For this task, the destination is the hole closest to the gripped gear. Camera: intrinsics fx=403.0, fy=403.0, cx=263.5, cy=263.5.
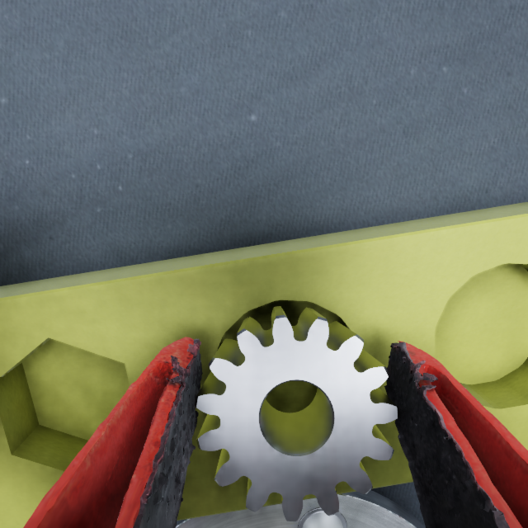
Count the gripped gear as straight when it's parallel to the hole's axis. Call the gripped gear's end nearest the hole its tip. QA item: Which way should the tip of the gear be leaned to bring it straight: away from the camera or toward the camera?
The tip should be leaned 11° toward the camera.

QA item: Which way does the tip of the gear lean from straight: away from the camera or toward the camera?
The tip leans 11° away from the camera.

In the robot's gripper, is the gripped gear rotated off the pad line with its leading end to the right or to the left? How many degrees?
0 degrees
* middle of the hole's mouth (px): [288, 373]
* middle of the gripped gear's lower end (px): [289, 384]
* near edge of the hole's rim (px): [273, 301]
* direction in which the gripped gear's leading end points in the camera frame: [0.01, 0.03, 1.00]
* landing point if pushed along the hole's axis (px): [287, 375]
